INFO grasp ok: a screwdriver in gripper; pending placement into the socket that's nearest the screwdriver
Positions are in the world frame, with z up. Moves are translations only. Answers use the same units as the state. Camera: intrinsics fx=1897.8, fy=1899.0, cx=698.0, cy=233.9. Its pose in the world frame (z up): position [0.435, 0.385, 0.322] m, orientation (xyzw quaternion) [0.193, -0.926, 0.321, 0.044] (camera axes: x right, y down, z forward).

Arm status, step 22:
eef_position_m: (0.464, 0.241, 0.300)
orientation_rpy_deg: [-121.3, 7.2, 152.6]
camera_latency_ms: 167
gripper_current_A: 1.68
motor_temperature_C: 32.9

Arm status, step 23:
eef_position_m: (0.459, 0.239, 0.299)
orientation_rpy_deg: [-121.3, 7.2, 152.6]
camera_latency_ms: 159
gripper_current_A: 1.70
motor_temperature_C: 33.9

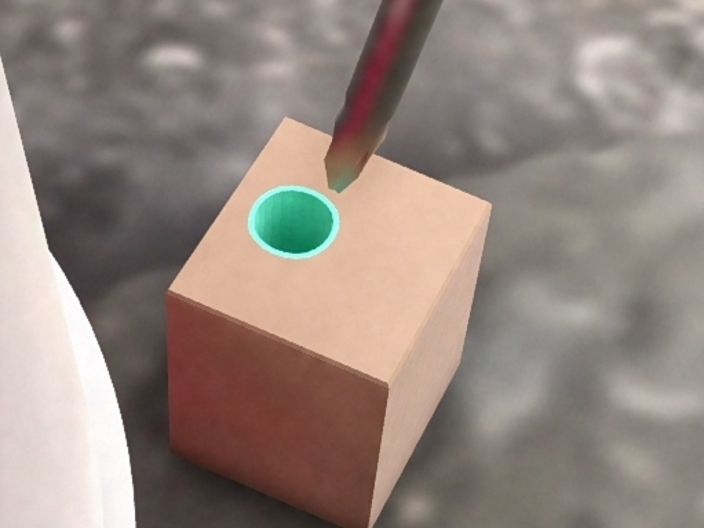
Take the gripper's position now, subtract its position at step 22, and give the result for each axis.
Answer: (-0.005, -0.002, -0.001)
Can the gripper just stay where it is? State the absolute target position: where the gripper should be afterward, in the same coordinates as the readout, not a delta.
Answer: (0.459, 0.239, 0.299)
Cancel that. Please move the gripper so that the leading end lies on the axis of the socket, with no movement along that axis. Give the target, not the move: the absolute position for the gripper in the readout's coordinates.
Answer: (0.464, 0.239, 0.299)
